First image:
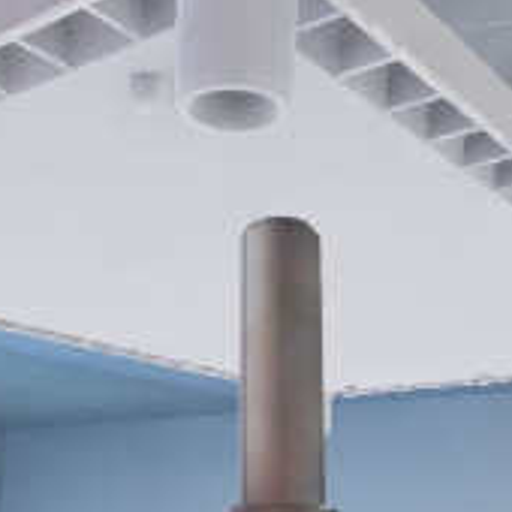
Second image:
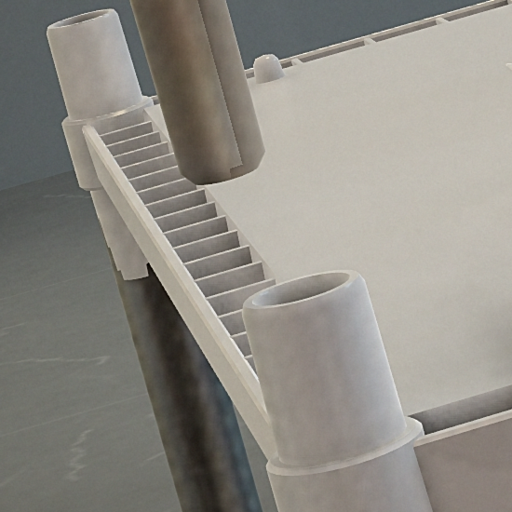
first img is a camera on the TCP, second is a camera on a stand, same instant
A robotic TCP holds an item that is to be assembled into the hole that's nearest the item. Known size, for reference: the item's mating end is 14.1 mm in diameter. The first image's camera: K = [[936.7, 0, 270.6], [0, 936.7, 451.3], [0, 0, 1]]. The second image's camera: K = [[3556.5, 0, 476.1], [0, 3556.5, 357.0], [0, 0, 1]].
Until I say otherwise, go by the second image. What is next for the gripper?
Shift the item 6.7 mm right and 4.6 mm closer to the camera. Then push it straight in.
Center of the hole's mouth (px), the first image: (234, 111)
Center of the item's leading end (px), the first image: (280, 225)
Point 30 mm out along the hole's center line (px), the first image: (230, 283)
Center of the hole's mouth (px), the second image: (301, 289)
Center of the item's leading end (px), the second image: (226, 176)
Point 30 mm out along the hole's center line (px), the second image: (251, 106)
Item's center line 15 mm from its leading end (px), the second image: (202, 84)
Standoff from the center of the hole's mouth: 19.6 mm
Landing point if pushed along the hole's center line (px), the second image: (258, 294)
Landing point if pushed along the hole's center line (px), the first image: (282, 113)
